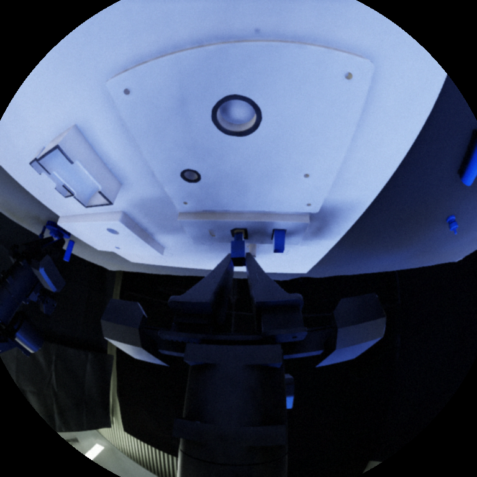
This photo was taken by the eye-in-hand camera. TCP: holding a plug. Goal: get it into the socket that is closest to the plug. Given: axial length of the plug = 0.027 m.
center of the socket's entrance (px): (239, 233)
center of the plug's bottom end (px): (239, 236)
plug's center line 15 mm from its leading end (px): (239, 250)
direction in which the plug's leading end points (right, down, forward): [0.00, -0.86, 0.51]
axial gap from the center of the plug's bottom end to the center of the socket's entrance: 2 mm
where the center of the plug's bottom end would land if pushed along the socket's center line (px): (239, 234)
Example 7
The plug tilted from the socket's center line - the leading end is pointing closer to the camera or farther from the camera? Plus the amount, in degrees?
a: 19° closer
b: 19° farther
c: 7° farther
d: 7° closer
c
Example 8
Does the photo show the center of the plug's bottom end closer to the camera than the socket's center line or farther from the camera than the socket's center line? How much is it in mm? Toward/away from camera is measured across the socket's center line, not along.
Unclear from this view: probably between 2 mm closer and 8 mm farther. I'd look again from closer, or from another side.
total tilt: 8°
